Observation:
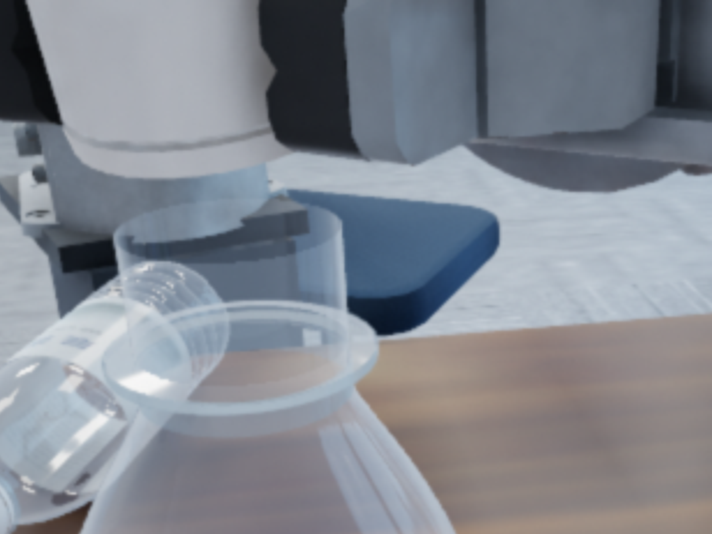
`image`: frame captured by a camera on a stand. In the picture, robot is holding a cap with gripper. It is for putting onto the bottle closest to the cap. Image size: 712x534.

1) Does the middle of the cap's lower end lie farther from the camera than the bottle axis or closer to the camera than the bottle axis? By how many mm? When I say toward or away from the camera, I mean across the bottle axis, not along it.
0 mm

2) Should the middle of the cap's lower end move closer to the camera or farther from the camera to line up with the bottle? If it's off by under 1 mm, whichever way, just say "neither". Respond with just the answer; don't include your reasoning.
neither

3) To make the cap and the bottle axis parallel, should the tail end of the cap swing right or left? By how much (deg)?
right, 7°

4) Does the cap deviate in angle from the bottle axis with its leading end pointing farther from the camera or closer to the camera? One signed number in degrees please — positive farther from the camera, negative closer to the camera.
8

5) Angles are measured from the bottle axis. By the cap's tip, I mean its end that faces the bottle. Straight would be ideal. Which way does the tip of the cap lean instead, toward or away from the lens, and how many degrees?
Away from the lens, 8°

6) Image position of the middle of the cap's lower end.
[214, 122]

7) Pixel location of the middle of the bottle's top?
[243, 342]

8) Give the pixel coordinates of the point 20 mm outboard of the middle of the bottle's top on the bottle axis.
[225, 181]

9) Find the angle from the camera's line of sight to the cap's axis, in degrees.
71°

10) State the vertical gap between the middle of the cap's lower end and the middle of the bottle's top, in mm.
27 mm

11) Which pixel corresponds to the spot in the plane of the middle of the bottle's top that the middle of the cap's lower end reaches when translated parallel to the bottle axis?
[239, 342]

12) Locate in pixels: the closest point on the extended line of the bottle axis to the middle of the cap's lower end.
[218, 122]
